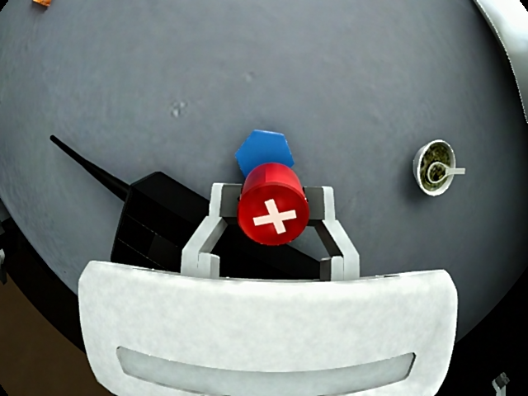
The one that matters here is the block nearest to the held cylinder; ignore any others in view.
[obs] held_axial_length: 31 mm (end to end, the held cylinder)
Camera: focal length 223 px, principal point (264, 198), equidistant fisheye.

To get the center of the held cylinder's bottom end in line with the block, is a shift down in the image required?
No

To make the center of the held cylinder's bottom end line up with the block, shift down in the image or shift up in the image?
Up

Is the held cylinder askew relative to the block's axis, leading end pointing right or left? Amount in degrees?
Right, 1°

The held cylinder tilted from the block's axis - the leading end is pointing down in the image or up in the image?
Up

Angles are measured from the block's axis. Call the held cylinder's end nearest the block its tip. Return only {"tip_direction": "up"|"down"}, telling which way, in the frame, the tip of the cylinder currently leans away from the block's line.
{"tip_direction": "up"}

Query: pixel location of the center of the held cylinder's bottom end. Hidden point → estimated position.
(272, 189)

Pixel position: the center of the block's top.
(264, 158)

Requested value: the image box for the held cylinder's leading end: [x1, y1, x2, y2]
[243, 162, 300, 214]

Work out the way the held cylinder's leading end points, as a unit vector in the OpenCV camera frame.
[0.02, -0.40, 0.91]

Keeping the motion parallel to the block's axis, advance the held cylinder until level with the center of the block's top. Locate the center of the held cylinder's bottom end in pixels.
(271, 188)
